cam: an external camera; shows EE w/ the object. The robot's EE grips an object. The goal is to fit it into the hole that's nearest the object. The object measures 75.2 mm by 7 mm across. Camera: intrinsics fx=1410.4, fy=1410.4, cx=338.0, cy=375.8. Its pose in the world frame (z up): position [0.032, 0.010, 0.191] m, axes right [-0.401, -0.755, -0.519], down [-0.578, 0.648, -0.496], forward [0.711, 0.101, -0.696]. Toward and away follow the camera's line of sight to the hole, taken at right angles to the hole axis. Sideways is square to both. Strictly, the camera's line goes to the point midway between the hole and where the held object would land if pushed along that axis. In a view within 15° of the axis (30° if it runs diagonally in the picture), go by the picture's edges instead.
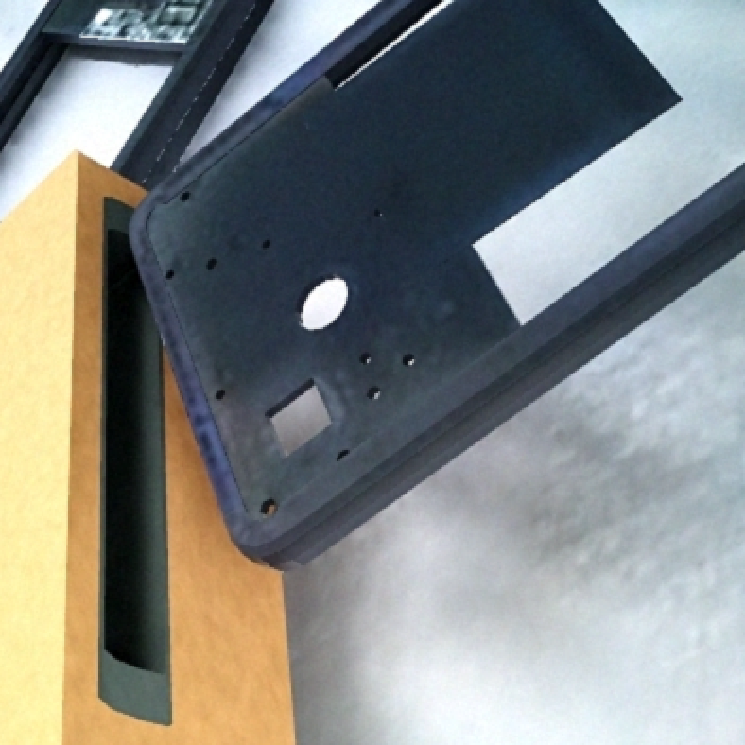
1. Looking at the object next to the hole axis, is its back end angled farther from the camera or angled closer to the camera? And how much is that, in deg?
farther, 17 degrees
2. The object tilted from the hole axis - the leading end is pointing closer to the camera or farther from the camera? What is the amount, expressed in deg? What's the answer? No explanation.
closer, 17 degrees
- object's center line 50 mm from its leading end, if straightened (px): (433, 187)
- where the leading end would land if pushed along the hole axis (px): (141, 417)
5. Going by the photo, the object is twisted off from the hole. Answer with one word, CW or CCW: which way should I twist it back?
CW
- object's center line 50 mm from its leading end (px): (457, 171)
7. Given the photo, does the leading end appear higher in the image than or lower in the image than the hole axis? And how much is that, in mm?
0 mm
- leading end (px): (183, 384)
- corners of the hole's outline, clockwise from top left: (107, 223), (156, 250), (165, 676), (104, 656)
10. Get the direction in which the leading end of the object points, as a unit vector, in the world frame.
[0.14, 0.99, -0.05]
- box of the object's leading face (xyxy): [118, 226, 262, 577]
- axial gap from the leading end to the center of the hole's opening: 10 mm
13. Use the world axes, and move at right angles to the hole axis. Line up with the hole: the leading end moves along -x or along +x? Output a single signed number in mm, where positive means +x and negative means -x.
-2
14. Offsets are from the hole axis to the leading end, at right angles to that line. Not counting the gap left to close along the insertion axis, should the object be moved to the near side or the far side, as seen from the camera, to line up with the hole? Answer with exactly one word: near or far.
near
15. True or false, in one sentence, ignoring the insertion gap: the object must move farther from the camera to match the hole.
False, it must not move farther from the camera.
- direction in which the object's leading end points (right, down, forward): [-0.78, 0.58, 0.24]
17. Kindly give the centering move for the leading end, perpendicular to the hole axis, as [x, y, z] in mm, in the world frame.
[-2.1, 1.2, 1.4]
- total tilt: 17 degrees
